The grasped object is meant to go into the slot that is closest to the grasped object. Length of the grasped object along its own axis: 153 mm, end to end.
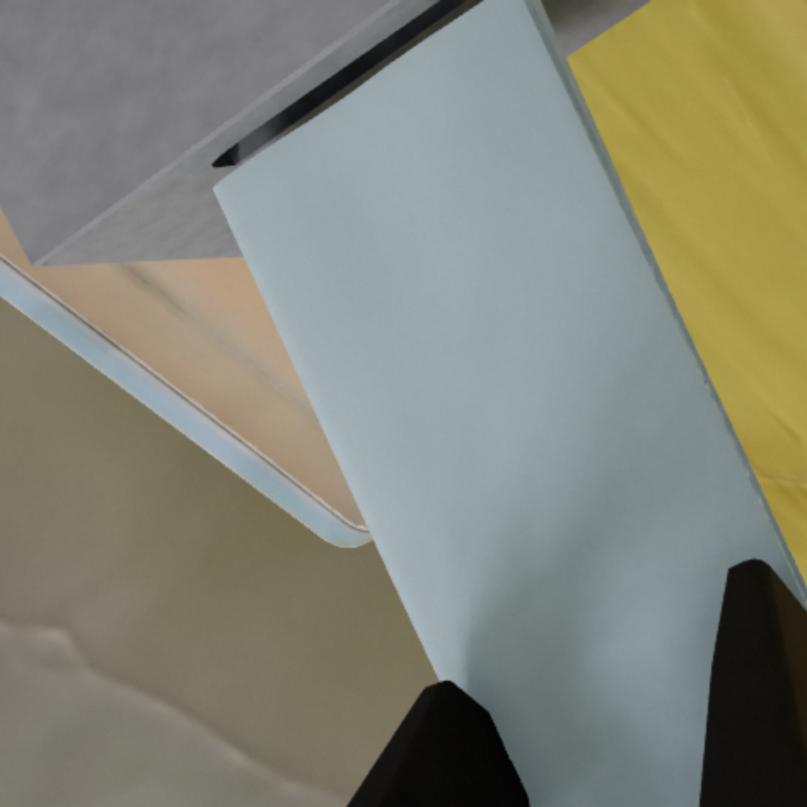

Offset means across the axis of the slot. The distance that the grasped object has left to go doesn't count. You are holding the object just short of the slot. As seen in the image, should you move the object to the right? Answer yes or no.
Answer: Yes

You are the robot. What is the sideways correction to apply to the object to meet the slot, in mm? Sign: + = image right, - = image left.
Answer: +2 mm

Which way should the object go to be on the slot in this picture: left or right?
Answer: right

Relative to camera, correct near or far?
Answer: Far

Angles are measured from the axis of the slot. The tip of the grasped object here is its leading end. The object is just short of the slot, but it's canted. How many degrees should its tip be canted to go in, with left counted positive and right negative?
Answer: +2°
